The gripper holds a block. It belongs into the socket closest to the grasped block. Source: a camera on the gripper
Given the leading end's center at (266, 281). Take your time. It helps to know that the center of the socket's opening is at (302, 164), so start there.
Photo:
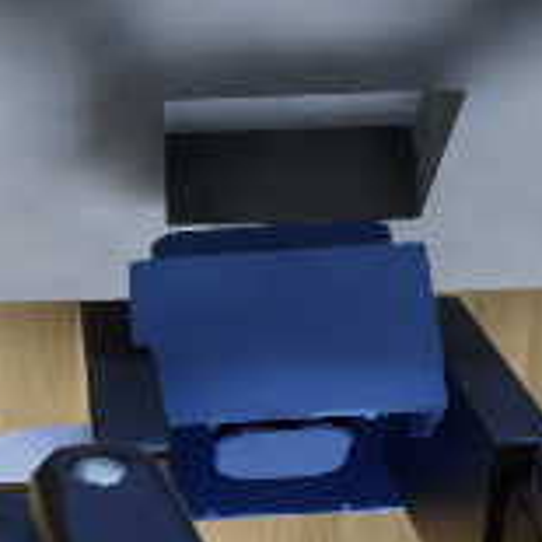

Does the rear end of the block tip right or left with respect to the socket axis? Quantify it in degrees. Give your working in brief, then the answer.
Leading end at (266, 281)
20 mm back along its center line: (281, 438)
If it were straight, that would be at (274, 445)
The difference has a component of 8.0 px right
At about 9.02 px/mm, that's 8.0 / 9.02 = 0.9 mm
Its rear end leans asin(0.9 / 20) = 3° that way, so its leading end points left
Answer: right, 3°
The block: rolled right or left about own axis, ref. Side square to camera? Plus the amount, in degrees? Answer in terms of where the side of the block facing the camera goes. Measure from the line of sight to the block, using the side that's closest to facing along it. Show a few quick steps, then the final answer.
Across its leading end, its midline runs from (153, 288) to (380, 273)
Square to the camera, that would run from (153, 292) to (381, 268)
So it's rolled about 5° right
Answer: right, 5°
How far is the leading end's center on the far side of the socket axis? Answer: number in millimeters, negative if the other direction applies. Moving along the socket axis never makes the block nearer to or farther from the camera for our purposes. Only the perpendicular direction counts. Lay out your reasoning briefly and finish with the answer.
Leading end at (266, 281), socket at (302, 164)
Gap along the axis ≈ 14.7 mm
Pushed straight in, it lands at (260, 167)
Its miss has a component of 0.1 px away from the camera
Scale that way ≈ 3.8 px/mm
Offset = 0.1 / 3.8 = 0.0 mm
Answer: 0.0
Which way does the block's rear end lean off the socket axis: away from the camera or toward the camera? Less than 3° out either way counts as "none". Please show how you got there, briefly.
If it were straight, the block would be seen about 67° from end-on
It's seen about 62° from end-on
Its rear end leans 67 - 62 = 5° toward the camera, so its leading end points away from the camera
Answer: toward
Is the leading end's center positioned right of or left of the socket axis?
left
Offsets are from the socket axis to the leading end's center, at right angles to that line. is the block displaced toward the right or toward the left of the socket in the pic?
toward the left
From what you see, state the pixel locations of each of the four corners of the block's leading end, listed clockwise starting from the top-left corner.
(149, 231), (394, 214), (368, 324), (156, 338)
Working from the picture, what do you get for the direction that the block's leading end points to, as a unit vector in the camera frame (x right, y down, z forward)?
[-0.02, -0.91, 0.42]
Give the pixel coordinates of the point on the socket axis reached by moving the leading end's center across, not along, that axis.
(309, 278)
